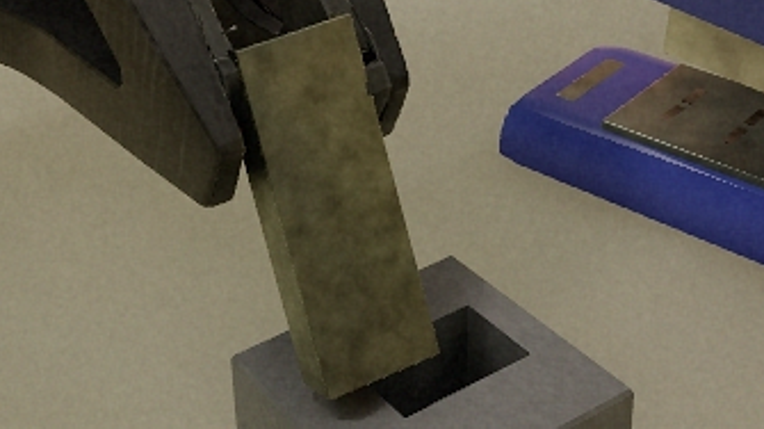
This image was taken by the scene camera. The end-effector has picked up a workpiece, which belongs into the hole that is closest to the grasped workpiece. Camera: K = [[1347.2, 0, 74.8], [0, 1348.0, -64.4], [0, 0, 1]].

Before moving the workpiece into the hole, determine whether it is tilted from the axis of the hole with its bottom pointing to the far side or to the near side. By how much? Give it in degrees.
17° to the near side
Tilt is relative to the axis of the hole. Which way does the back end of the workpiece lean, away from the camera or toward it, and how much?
Away from the camera, 17 degrees.
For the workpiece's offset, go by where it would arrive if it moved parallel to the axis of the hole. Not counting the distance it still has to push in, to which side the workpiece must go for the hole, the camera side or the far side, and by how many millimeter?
To the far side, 5.5 mm.
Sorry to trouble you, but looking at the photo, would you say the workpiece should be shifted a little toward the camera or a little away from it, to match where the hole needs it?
away
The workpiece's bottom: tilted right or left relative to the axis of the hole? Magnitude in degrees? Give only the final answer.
13° right
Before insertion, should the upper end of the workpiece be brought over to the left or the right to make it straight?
right
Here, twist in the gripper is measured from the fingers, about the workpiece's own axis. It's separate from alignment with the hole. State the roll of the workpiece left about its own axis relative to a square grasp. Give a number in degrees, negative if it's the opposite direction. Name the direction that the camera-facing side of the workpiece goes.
+1
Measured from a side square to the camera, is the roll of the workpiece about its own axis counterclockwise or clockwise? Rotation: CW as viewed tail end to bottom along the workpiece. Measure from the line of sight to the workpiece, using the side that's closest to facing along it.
counterclockwise
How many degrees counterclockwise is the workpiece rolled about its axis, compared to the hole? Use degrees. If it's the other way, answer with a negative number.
-6
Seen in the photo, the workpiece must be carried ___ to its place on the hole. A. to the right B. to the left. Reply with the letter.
A
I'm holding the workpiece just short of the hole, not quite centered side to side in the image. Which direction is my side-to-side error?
Leftward.
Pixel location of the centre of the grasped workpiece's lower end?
(371, 368)
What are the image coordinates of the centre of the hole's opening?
(437, 358)
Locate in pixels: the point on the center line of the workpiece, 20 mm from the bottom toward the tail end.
(318, 171)
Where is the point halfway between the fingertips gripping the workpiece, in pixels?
(299, 134)
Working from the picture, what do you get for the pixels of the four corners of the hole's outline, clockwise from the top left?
(345, 363), (467, 304), (531, 354), (404, 418)
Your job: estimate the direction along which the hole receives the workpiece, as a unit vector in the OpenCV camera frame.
[0.11, 0.91, 0.40]
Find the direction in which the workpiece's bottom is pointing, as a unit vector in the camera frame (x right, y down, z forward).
[0.27, 0.96, 0.07]
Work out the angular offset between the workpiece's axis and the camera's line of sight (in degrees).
66
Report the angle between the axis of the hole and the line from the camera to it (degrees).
49
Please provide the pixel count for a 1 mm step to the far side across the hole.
6.9
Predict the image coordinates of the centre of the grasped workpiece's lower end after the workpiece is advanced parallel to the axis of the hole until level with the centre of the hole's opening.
(372, 393)
